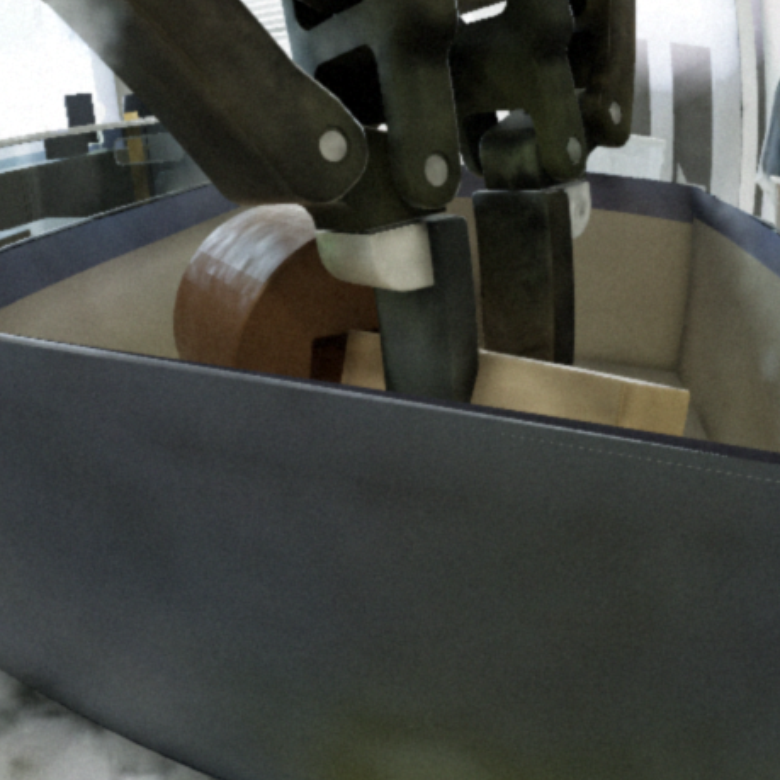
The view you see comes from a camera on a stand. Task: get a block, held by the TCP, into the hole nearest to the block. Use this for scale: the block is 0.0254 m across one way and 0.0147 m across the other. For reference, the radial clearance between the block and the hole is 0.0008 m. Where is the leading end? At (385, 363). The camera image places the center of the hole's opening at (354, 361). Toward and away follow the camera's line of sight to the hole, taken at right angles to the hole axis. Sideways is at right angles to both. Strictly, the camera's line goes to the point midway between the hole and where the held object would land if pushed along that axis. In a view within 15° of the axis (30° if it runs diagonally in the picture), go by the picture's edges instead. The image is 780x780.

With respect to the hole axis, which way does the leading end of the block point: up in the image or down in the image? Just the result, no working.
down
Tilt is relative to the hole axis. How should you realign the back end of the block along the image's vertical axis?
Tilt it down
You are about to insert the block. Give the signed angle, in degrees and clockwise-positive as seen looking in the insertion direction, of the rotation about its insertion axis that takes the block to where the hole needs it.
-13°
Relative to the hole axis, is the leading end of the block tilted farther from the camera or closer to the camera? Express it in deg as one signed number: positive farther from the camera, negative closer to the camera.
+10
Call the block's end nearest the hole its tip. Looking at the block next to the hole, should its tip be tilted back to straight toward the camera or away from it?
Its tip should be tilted back toward the camera.
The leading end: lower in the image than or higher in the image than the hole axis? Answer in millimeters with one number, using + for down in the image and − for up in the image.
-3
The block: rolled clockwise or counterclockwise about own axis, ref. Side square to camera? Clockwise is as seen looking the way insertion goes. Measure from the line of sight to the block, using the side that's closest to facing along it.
counterclockwise
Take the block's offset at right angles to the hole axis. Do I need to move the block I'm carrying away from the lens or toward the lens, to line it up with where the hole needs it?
I need to move it toward the lens.
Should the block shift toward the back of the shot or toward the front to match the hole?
Toward the front
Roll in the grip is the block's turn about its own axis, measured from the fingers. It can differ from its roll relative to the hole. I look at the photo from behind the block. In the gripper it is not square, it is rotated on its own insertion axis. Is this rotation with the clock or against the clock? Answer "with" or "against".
with
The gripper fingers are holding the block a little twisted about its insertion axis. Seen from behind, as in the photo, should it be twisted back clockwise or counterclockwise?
Counterclockwise
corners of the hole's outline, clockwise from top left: (312, 338), (398, 324), (392, 381), (308, 399)
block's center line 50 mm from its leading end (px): (534, 402)
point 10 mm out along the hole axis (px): (377, 375)
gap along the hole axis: 6 mm
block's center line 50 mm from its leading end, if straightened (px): (532, 458)
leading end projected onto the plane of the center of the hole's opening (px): (371, 355)
